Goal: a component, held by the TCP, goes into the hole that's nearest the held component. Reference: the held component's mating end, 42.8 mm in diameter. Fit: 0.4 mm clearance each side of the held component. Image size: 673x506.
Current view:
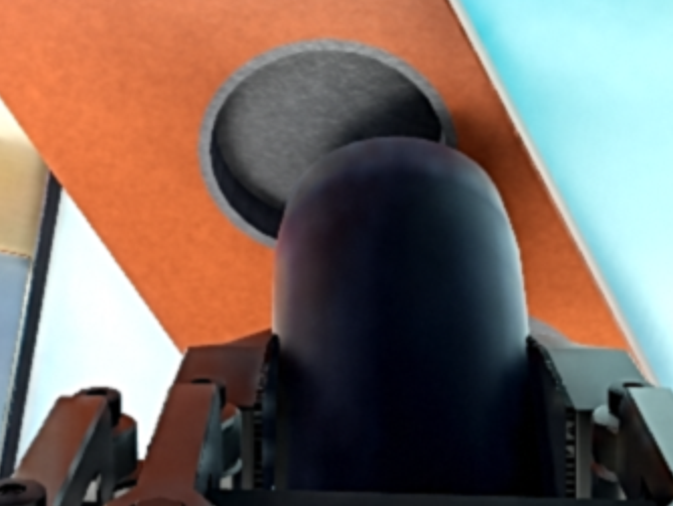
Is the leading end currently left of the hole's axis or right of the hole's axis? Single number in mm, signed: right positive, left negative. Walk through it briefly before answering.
Leading end at (393, 214), hole at (327, 154)
Gap along the axis ≈ 2.6 mm
Pushed straight in, it lands at (393, 206)
Its miss has a component of 65.2 px right
Scale that way ≈ 5.34 px/mm
Offset = 65.2 / 5.34 = 12.2 mm
Answer: 12.2
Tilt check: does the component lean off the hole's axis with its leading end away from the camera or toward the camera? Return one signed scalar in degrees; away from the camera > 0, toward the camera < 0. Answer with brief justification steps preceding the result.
If it were straight, the component would be seen about 35° from end-on
It's seen about 43° from end-on
Its tail end leans 43 - 35 = 8° away from the camera, so its leading end points toward the camera
Answer: -8
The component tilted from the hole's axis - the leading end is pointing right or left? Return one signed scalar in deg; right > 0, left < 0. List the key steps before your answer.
Leading end at (393, 214)
50 mm back along its center line: (404, 436)
If it were straight, that would be at (402, 402)
The difference has a component of 2.3 px right
At about 6.49 px/mm, that's 2.3 / 6.49 = 0.4 mm
Its tail end leans asin(0.4 / 50) = 0° that way
Answer: 0
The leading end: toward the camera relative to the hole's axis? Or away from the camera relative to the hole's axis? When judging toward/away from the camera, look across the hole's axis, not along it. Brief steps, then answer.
Leading end at (393, 214), hole at (327, 154)
Gap along the axis ≈ 2.6 mm
Pushed straight in, it lands at (393, 206)
Its miss has a component of 52.6 px away from the camera
Scale that way ≈ 4.5 px/mm
Offset = 52.6 / 4.5 = 11.7 mm
Answer: away
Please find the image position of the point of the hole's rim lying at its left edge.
(209, 155)
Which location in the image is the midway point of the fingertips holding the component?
(398, 345)
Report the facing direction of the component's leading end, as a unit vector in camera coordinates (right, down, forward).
[0.03, -0.57, 0.82]
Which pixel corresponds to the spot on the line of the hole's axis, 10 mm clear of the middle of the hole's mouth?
(326, 184)
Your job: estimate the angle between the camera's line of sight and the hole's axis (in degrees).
32 degrees
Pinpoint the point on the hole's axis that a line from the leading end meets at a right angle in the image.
(327, 162)
